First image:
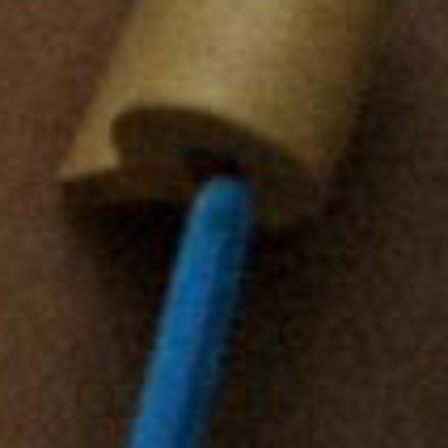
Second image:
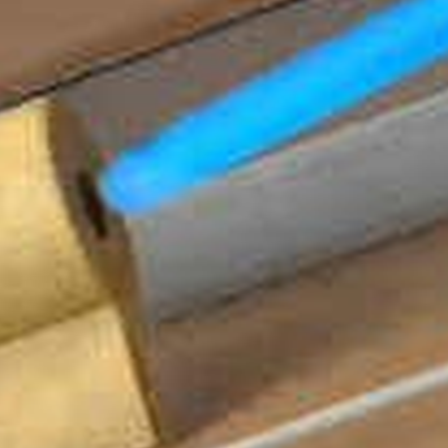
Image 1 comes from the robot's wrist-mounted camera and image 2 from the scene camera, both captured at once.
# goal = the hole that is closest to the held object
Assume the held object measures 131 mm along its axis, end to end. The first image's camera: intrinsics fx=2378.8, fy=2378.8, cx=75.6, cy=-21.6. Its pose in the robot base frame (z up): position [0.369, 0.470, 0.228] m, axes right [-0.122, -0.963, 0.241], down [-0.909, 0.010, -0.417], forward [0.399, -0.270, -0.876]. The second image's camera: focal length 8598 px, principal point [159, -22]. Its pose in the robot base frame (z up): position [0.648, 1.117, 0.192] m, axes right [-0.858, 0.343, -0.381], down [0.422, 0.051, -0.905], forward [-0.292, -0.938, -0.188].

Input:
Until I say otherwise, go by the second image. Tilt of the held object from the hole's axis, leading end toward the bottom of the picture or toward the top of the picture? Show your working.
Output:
Leading end at [102, 196]
30 mm back along its center line: [398, 39]
If it were straight, that would be at [413, 82]
The difference has a component of 44.9 px toward the top of the picture
At about 11.29 px/mm, that's 44.9 / 11.29 = 4.0 mm
Its rear end leans asin(4.0 / 30) = 8° that way, so its leading end points toward the bottom of the picture
=> down

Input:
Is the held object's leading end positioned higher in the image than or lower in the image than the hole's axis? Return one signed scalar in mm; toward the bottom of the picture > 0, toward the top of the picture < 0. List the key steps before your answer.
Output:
Leading end at [102, 196], hole at [92, 204]
Gap along the axis ≈ 0.7 mm
Pushed straight in, it lands at [95, 199]
Its miss has a component of 3.7 px toward the top of the picture
Scale that way ≈ 11.22 px/mm
Offset = 3.7 / 11.22 = 0.3 mm
=> -0.3

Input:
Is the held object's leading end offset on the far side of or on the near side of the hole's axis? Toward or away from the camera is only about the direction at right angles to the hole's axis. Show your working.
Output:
The second image: leading end at [102, 196], hole at [92, 204]
The first image: leading end at [229, 185], hole at [213, 169]
Let g be the gap along the axis, d the offset away from the second image's camera, and s the offset downward in the second image
s ≈ -0.3 mm
In the second image it looks 1.1 mm out along the axis: 0.97 g + 0.23 d = 1.1
In the first image it looks 1.9 mm across the axis (right is positive): 0.94 d - 0.35 s = 1.9
Solving: g = 0.7 mm, d = 1.9 mm
=> far side

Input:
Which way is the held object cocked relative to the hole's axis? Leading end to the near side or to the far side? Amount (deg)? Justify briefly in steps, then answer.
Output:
If it were straight, the held object would be seen about 77° from end-on
It's seen about 81° from end-on
Its rear end leans 81 - 77 = 4° to the far side, so its leading end points to the near side
=> near side, 4°
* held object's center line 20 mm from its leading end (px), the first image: [181, 375]
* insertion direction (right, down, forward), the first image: [0.37, -0.80, 0.48]
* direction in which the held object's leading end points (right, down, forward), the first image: [0.25, -0.78, 0.57]
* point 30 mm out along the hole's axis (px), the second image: [403, 89]
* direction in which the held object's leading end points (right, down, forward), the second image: [-0.87, 0.47, 0.13]
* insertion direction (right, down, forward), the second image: [-0.92, 0.34, 0.21]
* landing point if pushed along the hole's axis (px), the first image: [232, 178]

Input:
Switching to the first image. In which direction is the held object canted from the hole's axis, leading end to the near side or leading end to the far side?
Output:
far side

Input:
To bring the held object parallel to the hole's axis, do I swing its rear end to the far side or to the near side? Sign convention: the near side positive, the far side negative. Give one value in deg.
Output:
-6

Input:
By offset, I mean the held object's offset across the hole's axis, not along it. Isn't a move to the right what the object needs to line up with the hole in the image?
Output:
No

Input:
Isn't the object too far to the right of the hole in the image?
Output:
Yes
